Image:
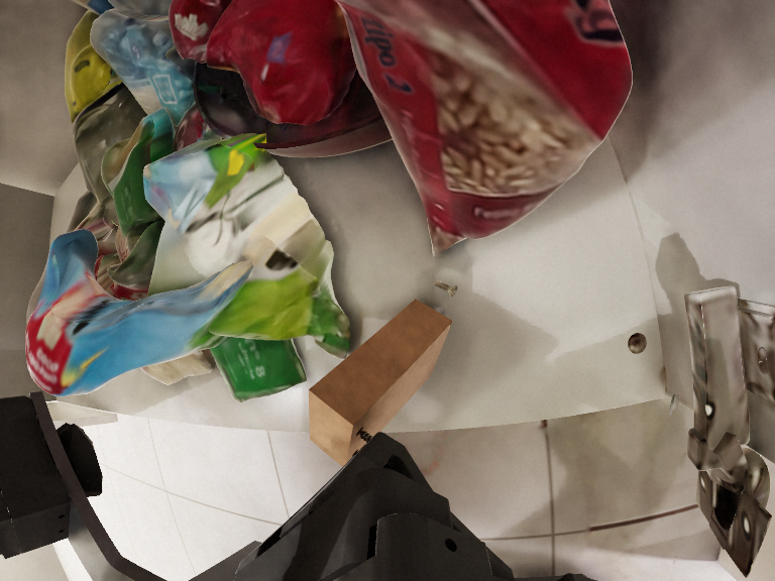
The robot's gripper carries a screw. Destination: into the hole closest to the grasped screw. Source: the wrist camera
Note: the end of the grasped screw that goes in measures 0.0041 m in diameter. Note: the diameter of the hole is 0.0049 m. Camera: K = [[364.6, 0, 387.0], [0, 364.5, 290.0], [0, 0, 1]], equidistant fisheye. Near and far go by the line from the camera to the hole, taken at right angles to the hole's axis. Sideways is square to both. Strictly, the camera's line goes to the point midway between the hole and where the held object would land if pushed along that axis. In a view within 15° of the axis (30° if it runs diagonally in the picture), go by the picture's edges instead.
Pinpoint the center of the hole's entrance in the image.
(359, 431)

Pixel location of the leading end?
(360, 432)

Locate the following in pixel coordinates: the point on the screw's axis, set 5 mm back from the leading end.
(369, 439)

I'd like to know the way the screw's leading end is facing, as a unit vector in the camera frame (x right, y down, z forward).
[-0.78, -0.50, 0.38]

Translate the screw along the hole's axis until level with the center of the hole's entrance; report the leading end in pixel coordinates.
(359, 431)

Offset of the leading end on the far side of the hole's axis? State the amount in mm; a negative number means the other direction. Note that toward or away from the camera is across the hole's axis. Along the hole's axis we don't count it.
-1.6

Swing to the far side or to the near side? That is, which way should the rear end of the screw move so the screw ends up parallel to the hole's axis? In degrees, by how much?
0 deg
